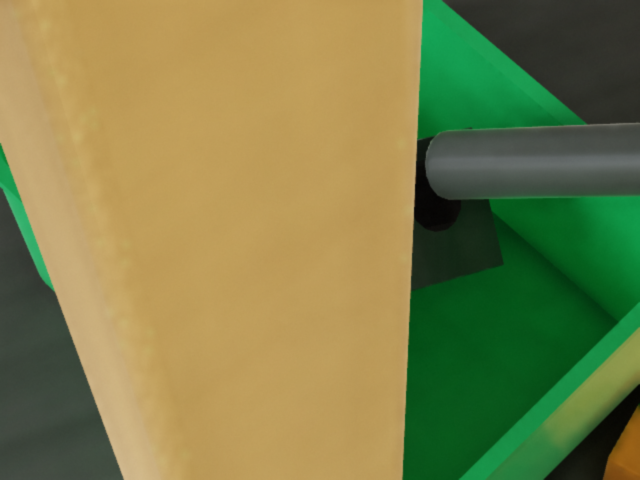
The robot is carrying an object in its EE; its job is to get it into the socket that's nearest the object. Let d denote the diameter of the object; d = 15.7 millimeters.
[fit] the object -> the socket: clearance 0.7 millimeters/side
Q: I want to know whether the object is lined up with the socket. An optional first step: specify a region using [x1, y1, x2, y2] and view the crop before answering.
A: [330, 10, 640, 320]
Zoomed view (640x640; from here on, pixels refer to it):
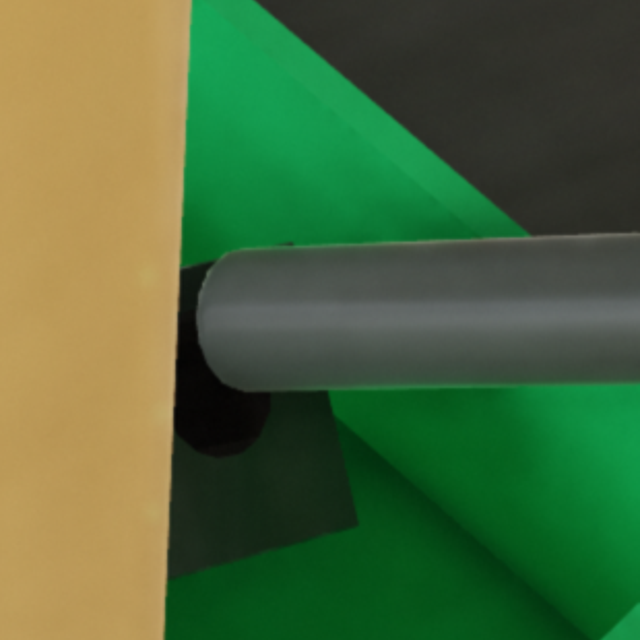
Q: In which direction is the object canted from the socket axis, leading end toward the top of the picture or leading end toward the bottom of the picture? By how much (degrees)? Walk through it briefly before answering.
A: Leading end at (232, 320)
50 mm back along its center line: (615, 309)
If it were straight, that would be at (554, 247)
The difference has a component of 73.4 px toward the bottom of the picture
At about 9.55 px/mm, that's 73.4 / 9.55 = 7.7 mm
Its rear end leans asin(7.7 / 50) = 9° that way, so its leading end points toward the top of the picture
Answer: Up, 9°
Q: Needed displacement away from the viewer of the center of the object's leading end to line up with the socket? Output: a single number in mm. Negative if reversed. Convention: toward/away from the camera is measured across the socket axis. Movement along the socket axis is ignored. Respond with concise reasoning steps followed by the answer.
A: Leading end at (232, 320), socket at (214, 382)
Gap along the axis ≈ 5.8 mm
Pushed straight in, it lands at (197, 327)
Its miss has a component of 5.5 px toward the viewer
Scale that way ≈ 6.52 px/mm
Offset = 5.5 / 6.52 = 0.8 mm
Answer: 0.8
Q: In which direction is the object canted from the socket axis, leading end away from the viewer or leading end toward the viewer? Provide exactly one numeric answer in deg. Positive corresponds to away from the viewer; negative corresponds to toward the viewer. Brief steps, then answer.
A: If it were straight, the object would be seen about 43° from end-on
It's seen about 54° from end-on
Its rear end leans 54 - 43 = 11° away from the viewer, so its leading end points toward the viewer
Answer: -11
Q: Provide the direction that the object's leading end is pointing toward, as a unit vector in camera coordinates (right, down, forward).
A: [-0.78, 0.00, 0.63]
